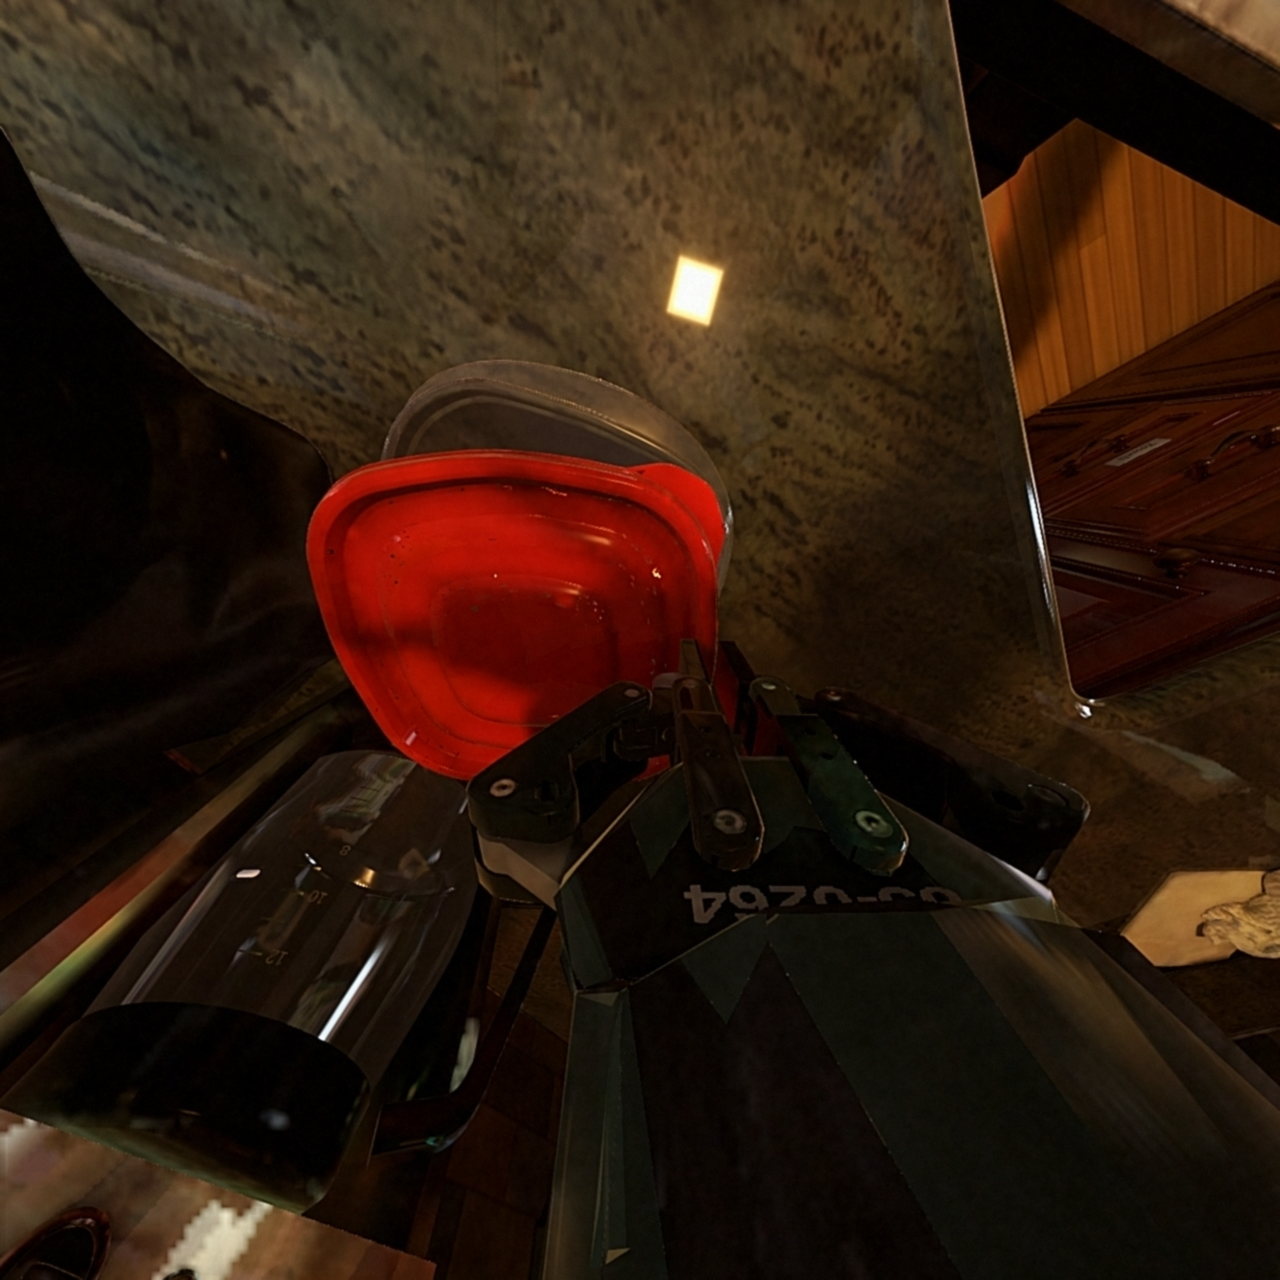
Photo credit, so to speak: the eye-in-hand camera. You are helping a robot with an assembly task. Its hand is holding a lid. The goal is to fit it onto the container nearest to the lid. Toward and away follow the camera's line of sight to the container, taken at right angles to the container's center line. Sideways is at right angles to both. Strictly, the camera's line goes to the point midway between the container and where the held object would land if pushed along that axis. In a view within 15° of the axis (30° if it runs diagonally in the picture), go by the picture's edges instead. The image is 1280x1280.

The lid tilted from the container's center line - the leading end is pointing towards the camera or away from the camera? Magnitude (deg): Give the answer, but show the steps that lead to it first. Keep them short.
If it were straight, the lid would be seen about 28° from end-on
It's seen about 36° from end-on
Its back end leans 36 - 28 = 8° away from the camera, so its leading end points towards the camera
Answer: 8° towards
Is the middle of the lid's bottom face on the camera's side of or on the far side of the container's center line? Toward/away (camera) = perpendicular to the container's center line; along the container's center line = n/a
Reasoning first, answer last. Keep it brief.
Leading end at [538, 647], container at [543, 591]
Gap along the axis ≈ 18.4 mm
Pushed straight on, it lands at [546, 631]
Its miss has a component of 32.3 px away from the camera
Scale that way ≈ 1.99 px/mm
Offset = 32.3 / 1.99 = 16.2 mm
Answer: Far side
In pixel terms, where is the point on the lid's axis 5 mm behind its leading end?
[535, 654]
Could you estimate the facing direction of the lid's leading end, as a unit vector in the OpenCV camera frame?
[0.01, -0.53, 0.85]
